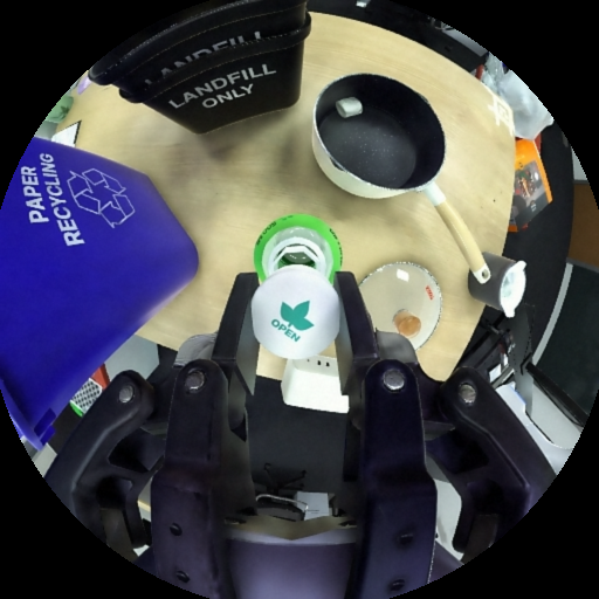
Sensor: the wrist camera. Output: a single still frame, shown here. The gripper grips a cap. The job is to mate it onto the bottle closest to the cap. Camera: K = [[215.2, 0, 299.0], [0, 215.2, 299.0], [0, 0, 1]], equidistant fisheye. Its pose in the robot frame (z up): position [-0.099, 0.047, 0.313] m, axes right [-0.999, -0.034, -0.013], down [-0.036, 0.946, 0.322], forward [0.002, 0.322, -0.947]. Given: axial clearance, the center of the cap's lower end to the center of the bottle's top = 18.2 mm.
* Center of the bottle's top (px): [296, 273]
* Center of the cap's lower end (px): [296, 302]
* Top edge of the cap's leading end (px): [296, 264]
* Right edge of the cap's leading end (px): [334, 302]
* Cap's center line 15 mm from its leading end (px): [295, 312]
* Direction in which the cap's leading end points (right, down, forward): [0.01, -0.21, 0.98]
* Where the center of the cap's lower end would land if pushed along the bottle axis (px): [297, 289]

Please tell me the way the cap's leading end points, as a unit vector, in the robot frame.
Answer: [0.00, 0.11, -0.99]

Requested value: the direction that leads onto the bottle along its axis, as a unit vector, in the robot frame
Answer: [0.00, 0.00, -1.00]

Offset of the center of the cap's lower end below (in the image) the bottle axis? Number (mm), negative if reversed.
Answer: 8

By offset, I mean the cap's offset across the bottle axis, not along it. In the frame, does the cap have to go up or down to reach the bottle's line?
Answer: It has to go up in the frame.

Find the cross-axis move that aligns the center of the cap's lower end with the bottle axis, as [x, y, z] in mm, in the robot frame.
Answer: [1.1, -7.6, 0.0]

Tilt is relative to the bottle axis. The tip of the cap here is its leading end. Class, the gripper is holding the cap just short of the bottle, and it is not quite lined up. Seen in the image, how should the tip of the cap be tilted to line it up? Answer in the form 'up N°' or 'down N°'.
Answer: up 6°

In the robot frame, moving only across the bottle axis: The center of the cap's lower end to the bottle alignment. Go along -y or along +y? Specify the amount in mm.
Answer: 8 mm -y
